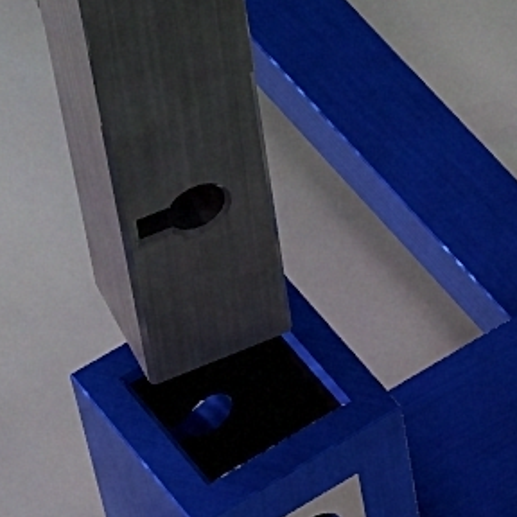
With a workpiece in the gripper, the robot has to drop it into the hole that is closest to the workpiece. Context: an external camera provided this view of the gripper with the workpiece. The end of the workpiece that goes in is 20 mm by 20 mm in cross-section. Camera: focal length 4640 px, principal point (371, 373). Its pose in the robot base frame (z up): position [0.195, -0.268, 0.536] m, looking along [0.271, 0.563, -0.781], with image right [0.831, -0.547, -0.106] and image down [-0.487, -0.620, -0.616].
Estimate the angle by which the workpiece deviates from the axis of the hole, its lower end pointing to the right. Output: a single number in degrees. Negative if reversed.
-1.5
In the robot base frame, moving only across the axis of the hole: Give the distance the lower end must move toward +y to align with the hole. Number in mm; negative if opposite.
-4.7
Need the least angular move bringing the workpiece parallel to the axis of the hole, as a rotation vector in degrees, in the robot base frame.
[-1, -1, 0]
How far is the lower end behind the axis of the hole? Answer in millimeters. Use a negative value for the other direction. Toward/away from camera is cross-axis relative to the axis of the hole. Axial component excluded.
3.9
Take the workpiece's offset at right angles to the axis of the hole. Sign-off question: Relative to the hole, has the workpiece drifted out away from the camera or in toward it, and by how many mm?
Out away from the camera, 3.9 mm
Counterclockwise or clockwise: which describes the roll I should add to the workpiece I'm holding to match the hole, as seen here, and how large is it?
Counterclockwise, 9.2°.
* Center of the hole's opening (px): (234, 390)
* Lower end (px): (193, 308)
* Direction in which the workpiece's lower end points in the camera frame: [0.08, 0.62, 0.78]
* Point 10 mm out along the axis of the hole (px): (224, 342)
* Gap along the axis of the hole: 13.5 mm
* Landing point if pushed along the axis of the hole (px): (207, 372)
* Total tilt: 1.5°
